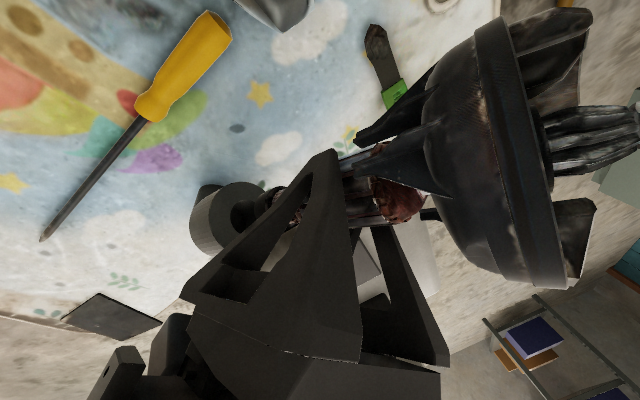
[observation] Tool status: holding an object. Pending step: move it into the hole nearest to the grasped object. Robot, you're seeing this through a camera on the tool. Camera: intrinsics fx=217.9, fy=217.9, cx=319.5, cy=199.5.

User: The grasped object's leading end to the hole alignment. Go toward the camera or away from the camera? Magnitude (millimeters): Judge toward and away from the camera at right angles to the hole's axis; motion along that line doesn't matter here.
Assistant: away, 0.4 mm
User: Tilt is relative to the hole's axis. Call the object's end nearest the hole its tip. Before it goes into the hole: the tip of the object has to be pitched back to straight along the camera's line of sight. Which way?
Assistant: Toward the lens
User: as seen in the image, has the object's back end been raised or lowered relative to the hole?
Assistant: it's been lowered.
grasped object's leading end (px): (269, 210)
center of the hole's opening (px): (248, 217)
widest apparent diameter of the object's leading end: 37 px
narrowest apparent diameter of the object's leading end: 31 px
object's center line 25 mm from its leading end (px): (291, 205)
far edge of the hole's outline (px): (262, 212)
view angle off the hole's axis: 31 deg
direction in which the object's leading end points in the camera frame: [-0.70, 0.16, 0.69]
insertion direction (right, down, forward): [-0.73, 0.22, 0.65]
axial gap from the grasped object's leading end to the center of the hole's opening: 31.6 mm
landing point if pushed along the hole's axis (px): (247, 217)
